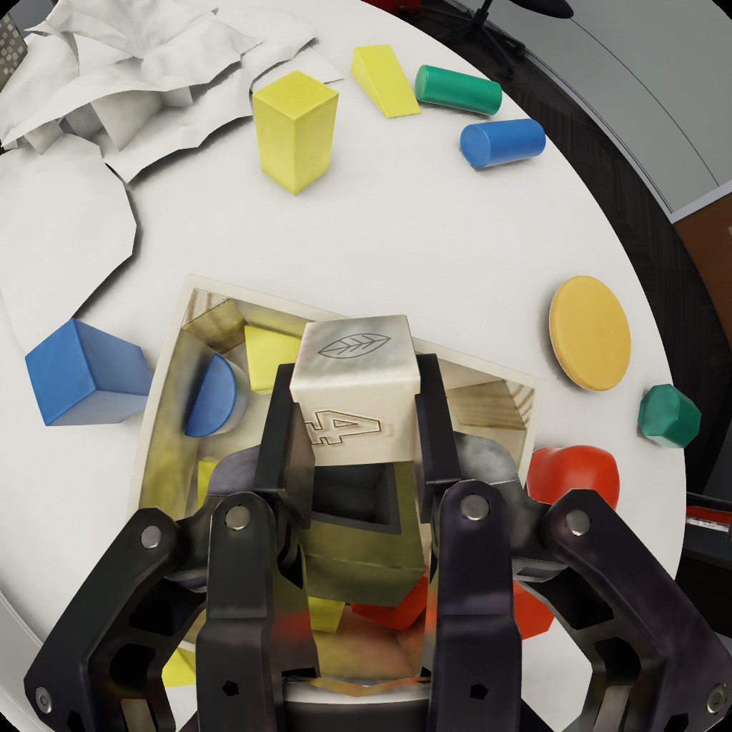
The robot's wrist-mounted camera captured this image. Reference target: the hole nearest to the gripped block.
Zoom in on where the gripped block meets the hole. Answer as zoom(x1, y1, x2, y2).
zoom(270, 260, 600, 590)
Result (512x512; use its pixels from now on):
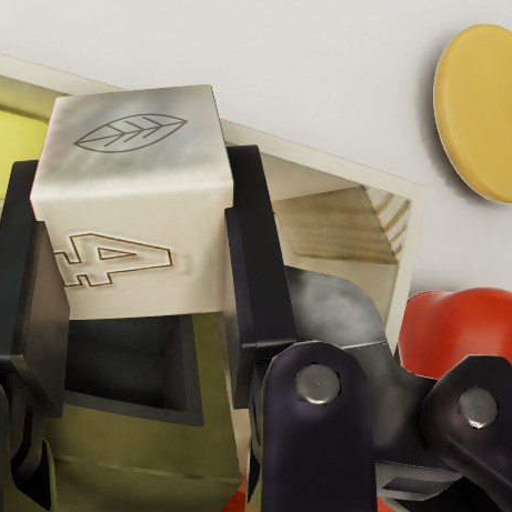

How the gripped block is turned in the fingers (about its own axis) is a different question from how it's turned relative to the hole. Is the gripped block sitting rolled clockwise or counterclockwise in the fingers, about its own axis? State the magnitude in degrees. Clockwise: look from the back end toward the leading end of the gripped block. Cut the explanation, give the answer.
Counterclockwise, 1 deg

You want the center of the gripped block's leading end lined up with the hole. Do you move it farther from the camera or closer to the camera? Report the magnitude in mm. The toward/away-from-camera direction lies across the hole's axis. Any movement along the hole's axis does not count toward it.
Farther, 1.5 mm

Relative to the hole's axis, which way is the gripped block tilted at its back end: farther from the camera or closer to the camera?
Closer

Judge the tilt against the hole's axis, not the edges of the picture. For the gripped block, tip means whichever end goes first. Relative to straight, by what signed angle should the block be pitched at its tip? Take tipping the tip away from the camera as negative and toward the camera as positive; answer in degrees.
+15°

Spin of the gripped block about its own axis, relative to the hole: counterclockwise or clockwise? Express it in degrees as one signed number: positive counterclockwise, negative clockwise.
1

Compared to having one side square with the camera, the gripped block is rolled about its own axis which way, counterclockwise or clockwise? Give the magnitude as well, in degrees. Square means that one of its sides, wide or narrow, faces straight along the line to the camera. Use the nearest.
Clockwise, 4 deg
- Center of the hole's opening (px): (114, 344)
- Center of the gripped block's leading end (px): (146, 259)
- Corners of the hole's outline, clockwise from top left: (53, 283), (178, 311), (187, 412), (32, 382)
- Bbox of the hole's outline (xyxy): [32, 283, 187, 412]
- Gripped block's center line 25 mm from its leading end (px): (133, 154)
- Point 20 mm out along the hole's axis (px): (138, 276)
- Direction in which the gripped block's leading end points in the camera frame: [0.09, 0.81, 0.58]
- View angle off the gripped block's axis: 45 deg
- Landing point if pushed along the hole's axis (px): (114, 349)
